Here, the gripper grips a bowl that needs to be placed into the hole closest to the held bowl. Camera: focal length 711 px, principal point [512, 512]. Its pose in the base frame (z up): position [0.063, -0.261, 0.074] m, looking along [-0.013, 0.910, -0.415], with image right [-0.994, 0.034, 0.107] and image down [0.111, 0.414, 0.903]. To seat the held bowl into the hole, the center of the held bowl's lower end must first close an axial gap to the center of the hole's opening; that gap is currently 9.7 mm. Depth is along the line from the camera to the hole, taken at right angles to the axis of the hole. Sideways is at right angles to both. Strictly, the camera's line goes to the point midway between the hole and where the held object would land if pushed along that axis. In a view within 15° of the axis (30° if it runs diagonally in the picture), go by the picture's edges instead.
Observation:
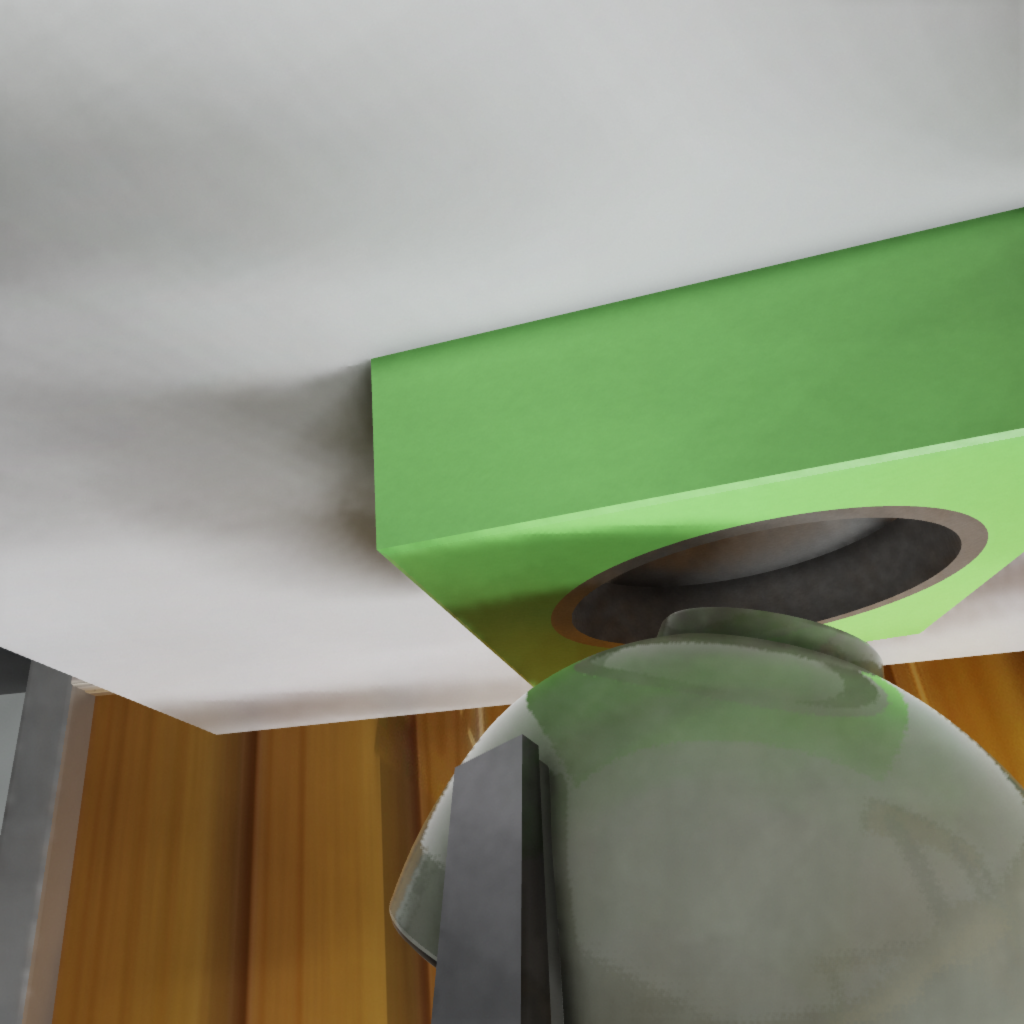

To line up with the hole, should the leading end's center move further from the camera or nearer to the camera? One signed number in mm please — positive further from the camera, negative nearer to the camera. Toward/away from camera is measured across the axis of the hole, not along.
0.1
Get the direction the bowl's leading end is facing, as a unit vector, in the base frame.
[-0.36, -0.04, -0.93]
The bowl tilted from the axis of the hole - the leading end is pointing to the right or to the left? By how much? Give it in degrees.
21 degrees right
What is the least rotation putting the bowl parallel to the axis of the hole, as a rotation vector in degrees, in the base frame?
[2, -21, 0]
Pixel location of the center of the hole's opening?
[754, 595]
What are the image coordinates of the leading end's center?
[766, 641]
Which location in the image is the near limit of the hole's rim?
[738, 535]
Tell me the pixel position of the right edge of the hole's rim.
[958, 553]
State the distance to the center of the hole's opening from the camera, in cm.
15.4 cm
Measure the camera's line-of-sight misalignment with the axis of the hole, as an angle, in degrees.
75
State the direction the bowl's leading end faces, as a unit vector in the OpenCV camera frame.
[0.26, -0.90, 0.36]
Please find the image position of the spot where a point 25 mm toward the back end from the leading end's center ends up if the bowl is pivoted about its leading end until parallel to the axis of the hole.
[801, 775]
